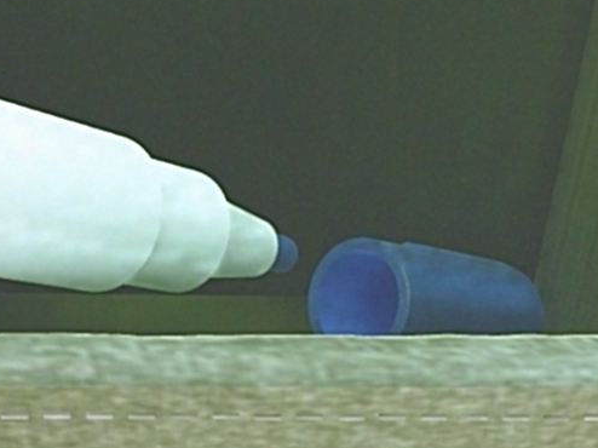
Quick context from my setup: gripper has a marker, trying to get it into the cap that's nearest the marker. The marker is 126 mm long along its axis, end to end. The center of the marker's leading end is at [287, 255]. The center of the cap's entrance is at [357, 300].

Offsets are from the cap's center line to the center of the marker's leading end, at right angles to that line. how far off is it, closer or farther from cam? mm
closer, 4 mm

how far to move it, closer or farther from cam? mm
farther, 4 mm

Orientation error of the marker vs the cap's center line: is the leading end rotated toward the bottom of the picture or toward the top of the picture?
Down

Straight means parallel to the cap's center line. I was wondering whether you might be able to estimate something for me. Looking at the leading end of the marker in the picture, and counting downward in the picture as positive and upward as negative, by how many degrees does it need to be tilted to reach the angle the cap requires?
-2°

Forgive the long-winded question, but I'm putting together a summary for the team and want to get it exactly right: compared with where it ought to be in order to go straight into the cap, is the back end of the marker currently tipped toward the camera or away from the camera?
Toward

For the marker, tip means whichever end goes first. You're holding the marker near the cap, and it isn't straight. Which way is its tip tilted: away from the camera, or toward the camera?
away

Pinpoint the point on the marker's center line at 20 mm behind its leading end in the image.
[167, 228]

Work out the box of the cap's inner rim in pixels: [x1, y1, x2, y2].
[316, 249, 398, 350]

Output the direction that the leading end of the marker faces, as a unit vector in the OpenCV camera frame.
[0.53, 0.09, 0.84]

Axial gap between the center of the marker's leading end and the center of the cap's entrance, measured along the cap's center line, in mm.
19 mm

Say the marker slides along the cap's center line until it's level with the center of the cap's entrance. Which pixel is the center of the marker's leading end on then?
[385, 270]

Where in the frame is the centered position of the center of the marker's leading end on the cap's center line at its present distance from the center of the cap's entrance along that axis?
[257, 288]
